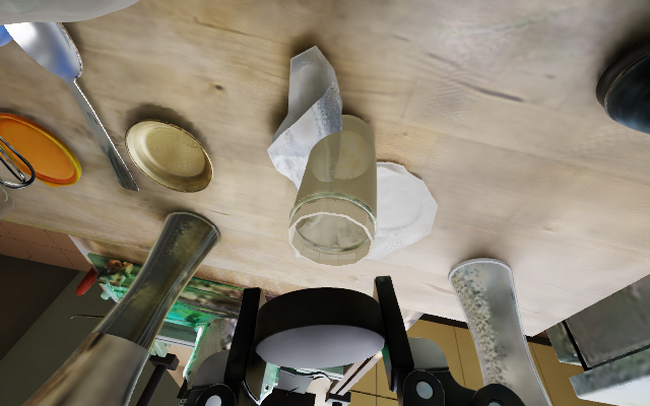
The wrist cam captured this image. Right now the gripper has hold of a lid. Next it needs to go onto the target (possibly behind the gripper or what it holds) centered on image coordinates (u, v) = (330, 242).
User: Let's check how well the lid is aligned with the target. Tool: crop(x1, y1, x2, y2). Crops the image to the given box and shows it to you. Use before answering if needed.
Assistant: crop(250, 186, 470, 406)
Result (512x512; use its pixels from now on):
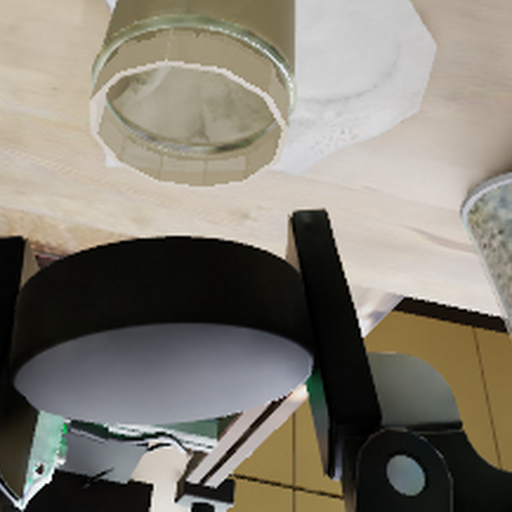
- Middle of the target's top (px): (186, 131)
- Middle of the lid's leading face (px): (161, 302)
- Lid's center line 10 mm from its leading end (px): (163, 361)
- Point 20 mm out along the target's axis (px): (174, 209)
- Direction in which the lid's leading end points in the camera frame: [-0.05, -0.71, 0.71]
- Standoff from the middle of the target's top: 3.93 cm
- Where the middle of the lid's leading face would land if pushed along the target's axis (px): (188, 131)

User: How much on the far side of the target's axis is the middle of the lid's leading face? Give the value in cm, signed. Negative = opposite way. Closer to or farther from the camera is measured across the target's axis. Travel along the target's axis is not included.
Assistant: -0.04

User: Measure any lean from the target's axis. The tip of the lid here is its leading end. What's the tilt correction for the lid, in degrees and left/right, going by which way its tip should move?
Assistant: 11° right

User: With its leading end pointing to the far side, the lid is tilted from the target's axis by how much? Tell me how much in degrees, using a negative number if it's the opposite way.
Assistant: -1
